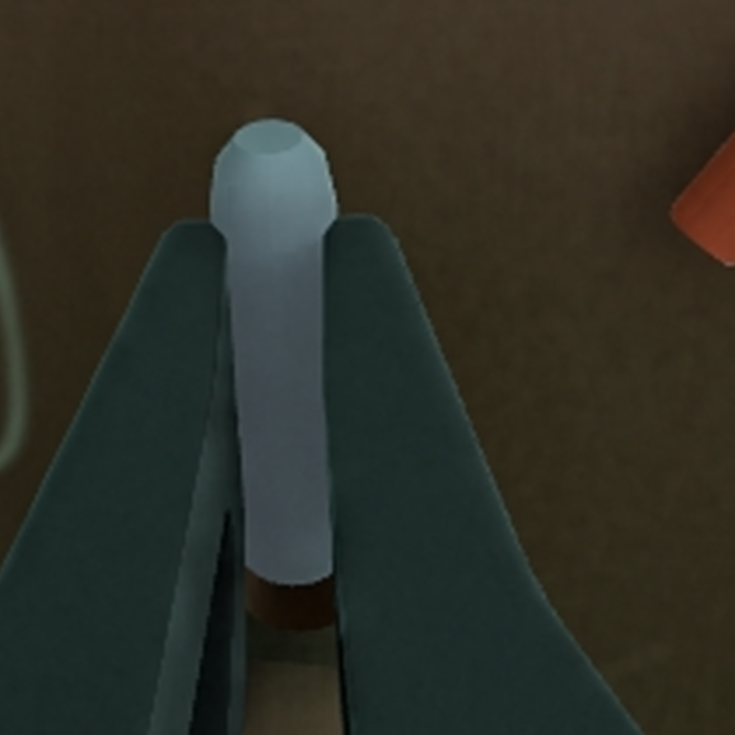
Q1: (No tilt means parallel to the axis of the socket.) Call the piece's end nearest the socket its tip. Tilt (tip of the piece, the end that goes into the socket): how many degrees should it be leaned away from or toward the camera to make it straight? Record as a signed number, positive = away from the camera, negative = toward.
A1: 7°
